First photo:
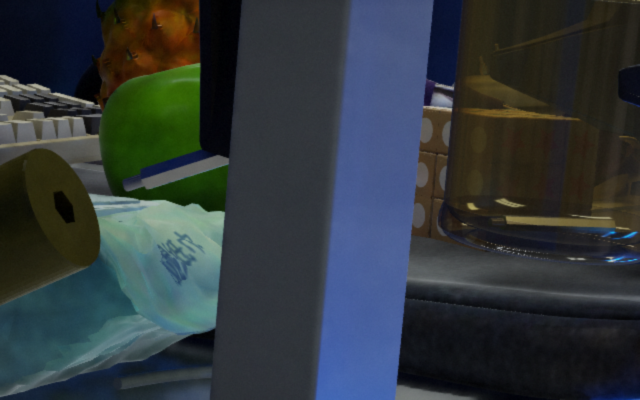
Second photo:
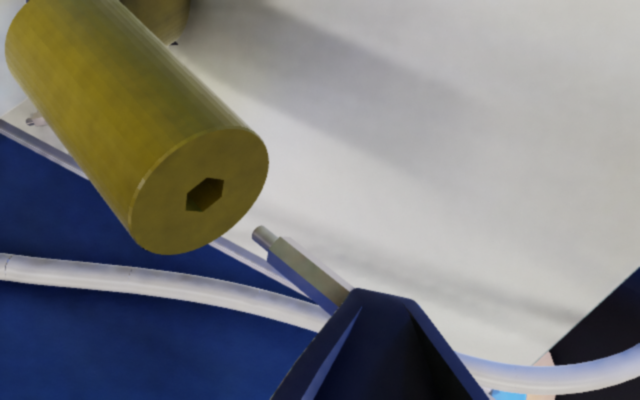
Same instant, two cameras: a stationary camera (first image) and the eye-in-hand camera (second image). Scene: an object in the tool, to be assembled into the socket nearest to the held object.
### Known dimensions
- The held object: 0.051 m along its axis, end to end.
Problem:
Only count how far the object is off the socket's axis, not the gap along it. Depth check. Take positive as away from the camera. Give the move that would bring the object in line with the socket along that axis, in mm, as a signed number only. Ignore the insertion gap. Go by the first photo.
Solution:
-2.9

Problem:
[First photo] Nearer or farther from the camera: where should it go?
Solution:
nearer

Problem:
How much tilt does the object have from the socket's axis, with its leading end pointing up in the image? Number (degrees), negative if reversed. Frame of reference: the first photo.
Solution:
6

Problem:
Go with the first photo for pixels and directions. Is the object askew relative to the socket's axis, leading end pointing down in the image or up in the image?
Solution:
Up

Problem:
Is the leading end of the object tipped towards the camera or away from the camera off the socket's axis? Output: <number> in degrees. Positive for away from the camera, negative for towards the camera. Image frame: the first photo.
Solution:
-4

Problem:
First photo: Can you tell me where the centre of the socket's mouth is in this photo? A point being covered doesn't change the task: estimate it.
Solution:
[64, 206]

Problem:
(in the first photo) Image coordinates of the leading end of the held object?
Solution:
[124, 185]

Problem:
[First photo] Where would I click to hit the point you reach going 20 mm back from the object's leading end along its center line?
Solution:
[206, 159]

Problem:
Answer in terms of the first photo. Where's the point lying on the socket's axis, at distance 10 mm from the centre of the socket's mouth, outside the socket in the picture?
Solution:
[101, 190]

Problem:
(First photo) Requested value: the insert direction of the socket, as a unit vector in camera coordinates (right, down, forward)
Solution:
[-0.88, 0.38, 0.29]

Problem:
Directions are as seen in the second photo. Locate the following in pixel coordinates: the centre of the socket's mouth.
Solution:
[204, 195]

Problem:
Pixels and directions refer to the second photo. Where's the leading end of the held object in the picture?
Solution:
[257, 232]

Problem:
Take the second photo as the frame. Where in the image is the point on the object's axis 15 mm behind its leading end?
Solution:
[321, 284]

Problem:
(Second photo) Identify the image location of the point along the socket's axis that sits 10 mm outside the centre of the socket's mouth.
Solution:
[235, 230]

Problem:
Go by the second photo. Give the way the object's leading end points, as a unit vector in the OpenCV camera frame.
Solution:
[-0.72, -0.52, 0.46]

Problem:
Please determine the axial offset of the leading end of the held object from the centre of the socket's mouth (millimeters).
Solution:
14.3 mm

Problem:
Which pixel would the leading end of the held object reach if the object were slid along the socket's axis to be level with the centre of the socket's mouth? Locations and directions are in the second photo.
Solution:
[210, 180]

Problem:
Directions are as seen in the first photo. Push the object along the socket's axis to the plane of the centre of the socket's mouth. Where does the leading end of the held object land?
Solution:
[71, 209]
